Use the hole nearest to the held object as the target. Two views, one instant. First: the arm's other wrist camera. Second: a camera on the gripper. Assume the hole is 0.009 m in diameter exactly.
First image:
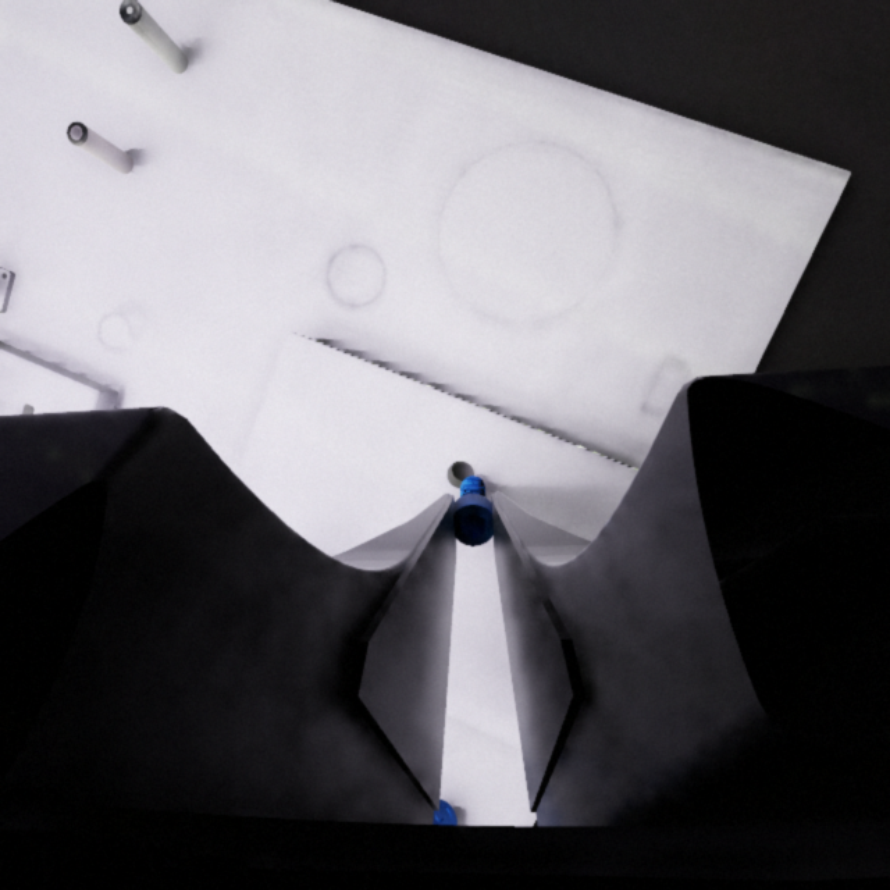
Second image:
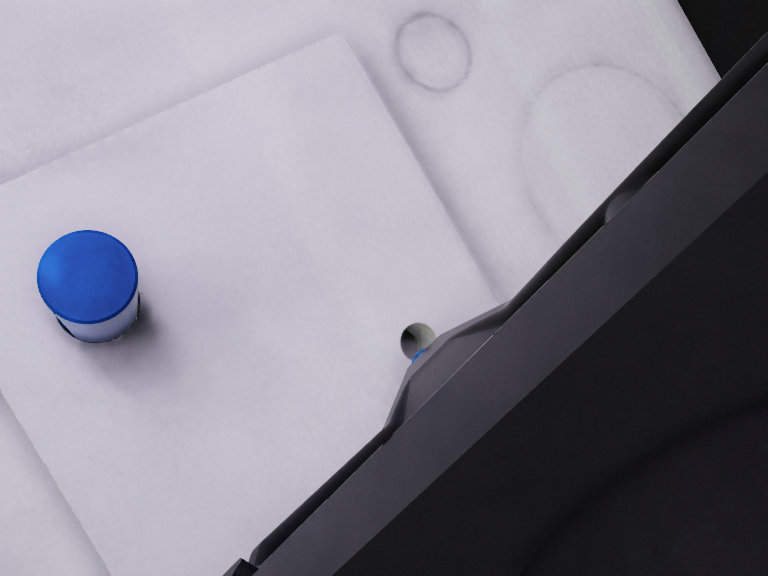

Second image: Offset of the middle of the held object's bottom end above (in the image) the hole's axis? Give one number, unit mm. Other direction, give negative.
-5.5
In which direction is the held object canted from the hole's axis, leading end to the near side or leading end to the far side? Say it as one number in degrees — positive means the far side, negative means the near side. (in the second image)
6
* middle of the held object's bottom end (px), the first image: (472, 486)
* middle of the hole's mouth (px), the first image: (460, 474)
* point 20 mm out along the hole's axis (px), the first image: (455, 485)
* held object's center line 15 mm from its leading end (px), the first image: (472, 505)
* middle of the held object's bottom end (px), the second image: (427, 364)
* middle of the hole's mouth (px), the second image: (419, 342)
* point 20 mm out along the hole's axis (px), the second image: (452, 335)
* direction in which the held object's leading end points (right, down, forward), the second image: [-0.23, -0.05, 0.97]
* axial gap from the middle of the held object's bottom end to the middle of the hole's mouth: 1.9 mm
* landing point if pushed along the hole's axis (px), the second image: (424, 365)
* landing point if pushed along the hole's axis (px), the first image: (473, 485)
